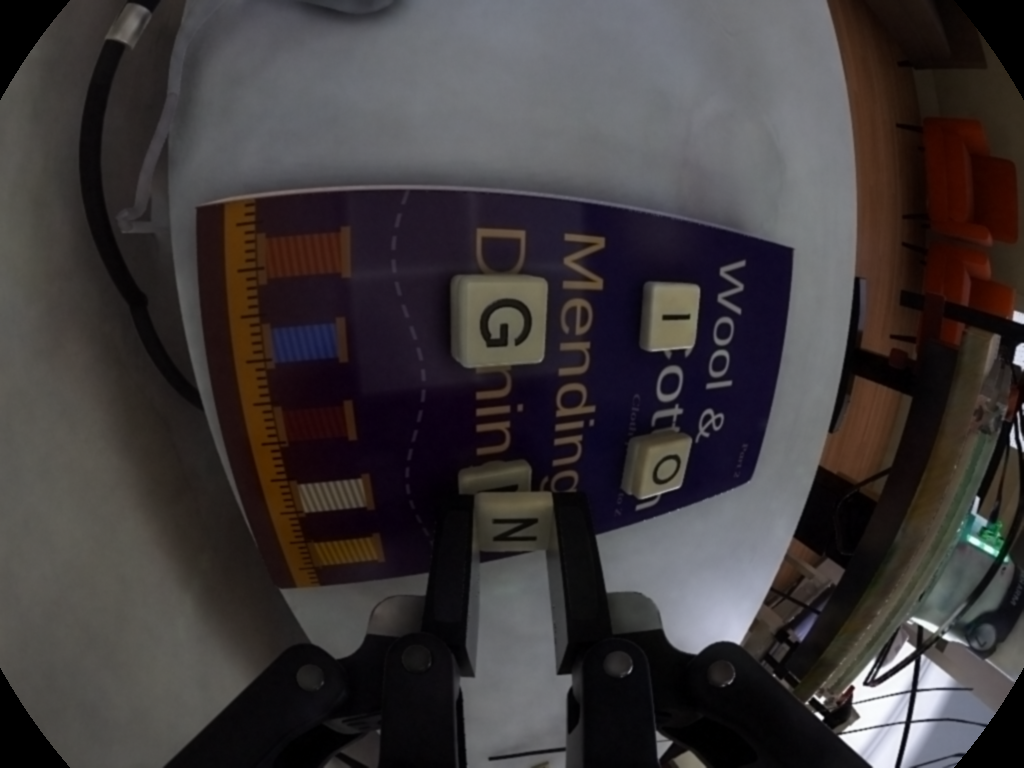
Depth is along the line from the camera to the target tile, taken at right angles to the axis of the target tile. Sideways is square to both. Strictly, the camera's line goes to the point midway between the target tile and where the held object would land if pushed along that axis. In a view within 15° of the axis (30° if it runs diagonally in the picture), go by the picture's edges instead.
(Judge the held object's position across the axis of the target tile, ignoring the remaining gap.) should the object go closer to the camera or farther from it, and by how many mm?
closer to the camera, 2.1 mm
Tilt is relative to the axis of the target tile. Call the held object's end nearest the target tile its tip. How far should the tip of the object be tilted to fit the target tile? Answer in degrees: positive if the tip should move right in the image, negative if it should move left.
-22°
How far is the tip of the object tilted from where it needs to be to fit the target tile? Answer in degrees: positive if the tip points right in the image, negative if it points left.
+22°
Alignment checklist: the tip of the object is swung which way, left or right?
right
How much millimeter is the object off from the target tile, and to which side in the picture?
1.5 mm to the right
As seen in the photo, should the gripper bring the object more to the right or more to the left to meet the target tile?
It should bring it more to the left.
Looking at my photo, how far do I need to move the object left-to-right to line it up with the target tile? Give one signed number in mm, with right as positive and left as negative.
-1.5 mm
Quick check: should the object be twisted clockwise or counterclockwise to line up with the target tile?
clockwise
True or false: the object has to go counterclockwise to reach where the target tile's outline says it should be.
False.
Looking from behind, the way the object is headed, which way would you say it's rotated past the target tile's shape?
Counterclockwise.
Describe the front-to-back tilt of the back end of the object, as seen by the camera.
Leaning away from the camera
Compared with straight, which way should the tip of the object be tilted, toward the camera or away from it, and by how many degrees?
Away from the camera, 2°
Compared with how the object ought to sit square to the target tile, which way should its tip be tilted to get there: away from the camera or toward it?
Away from the camera
